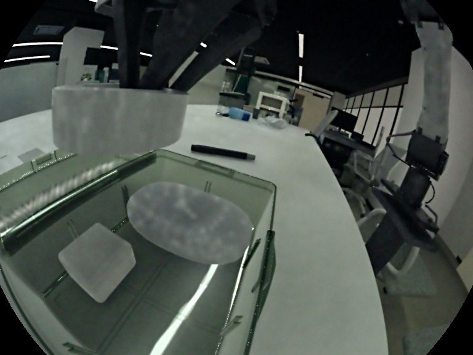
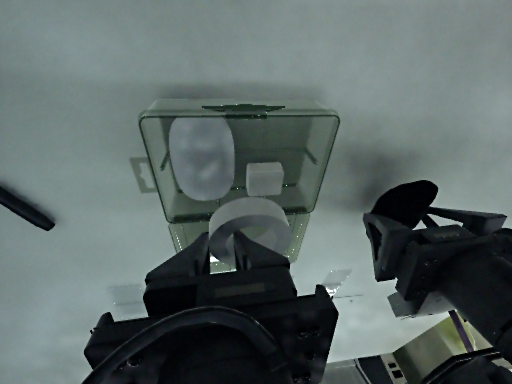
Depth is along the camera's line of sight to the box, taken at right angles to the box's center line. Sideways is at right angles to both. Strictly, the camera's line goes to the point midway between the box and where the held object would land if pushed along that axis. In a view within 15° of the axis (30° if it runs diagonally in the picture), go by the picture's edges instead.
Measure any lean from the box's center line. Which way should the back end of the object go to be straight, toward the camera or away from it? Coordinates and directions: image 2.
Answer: Away from the camera, by 2.9°.

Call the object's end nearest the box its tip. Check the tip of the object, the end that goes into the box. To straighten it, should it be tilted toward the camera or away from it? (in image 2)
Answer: Toward the camera

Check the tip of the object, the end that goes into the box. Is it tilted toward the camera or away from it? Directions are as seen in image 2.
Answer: Away from it

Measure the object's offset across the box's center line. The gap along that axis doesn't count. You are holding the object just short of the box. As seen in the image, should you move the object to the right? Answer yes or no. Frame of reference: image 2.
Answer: Yes

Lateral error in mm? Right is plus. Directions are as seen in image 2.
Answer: -5 mm

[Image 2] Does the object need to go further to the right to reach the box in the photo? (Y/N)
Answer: Y

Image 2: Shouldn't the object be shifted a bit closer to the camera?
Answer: Yes
